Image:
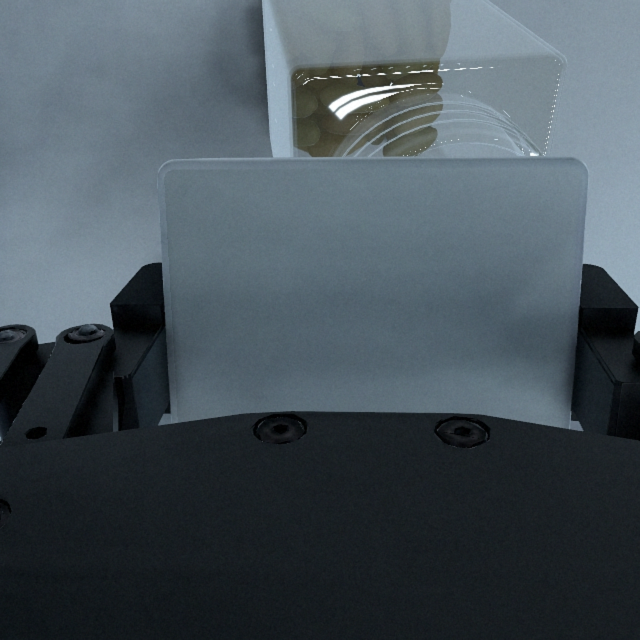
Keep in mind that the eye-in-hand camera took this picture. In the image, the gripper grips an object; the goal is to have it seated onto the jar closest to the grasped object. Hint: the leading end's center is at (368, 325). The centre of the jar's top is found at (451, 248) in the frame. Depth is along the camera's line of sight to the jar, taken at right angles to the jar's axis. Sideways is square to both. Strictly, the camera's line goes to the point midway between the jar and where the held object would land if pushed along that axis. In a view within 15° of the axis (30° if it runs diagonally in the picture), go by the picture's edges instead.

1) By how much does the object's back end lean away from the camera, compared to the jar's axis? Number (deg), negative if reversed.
-26
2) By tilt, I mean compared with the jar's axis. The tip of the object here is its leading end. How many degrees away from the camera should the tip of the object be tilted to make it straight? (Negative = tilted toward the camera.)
-26°
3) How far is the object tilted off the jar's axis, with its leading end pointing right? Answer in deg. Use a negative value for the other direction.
+1
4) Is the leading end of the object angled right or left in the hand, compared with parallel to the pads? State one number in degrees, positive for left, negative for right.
0
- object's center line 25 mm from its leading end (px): (366, 366)
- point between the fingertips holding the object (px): (367, 320)
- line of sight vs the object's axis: 14 degrees
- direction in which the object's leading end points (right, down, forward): [0.07, -0.23, 0.97]
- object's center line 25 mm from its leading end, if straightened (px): (398, 426)
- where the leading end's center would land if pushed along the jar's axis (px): (353, 273)
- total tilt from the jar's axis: 26 degrees
